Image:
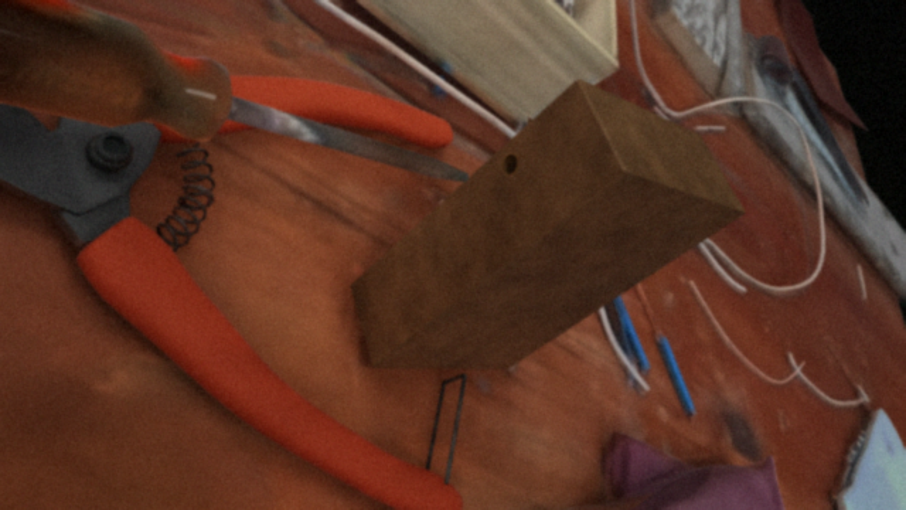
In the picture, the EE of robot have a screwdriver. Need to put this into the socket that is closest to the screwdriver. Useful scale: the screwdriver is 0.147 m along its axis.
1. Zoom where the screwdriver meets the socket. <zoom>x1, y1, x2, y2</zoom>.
<zoom>350, 90, 580, 320</zoom>
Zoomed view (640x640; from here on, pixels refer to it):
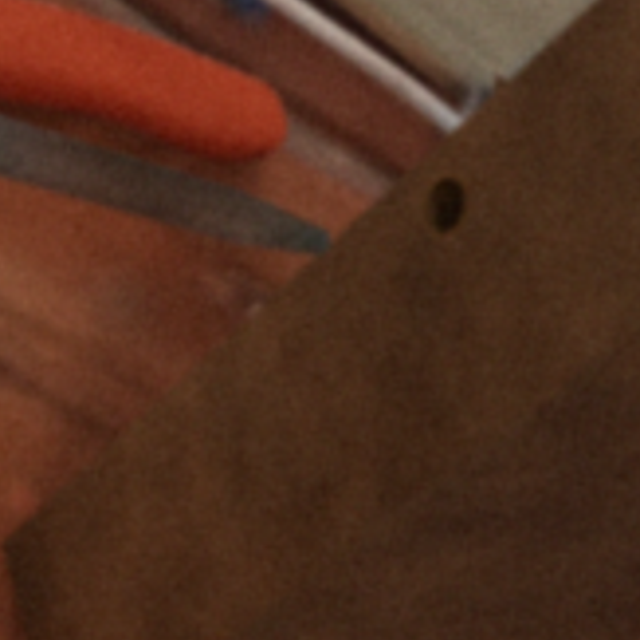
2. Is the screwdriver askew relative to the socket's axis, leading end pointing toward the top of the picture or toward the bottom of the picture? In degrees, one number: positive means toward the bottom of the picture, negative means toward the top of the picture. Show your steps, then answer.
Leading end at (320, 241)
30 mm back along its center line: (57, 166)
If it were straight, that would be at (51, 171)
The difference has a component of 6.5 px toward the top of the picture
At about 13.01 px/mm, that's 6.5 / 13.01 = 0.5 mm
Its tail end leans asin(0.5 / 30) = 1° that way, so its leading end points toward the bottom of the picture
=> 1
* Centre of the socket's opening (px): (445, 205)
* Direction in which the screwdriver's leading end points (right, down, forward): [0.69, 0.12, 0.71]
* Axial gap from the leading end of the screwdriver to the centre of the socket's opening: 14.8 mm
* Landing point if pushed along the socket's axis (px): (431, 271)
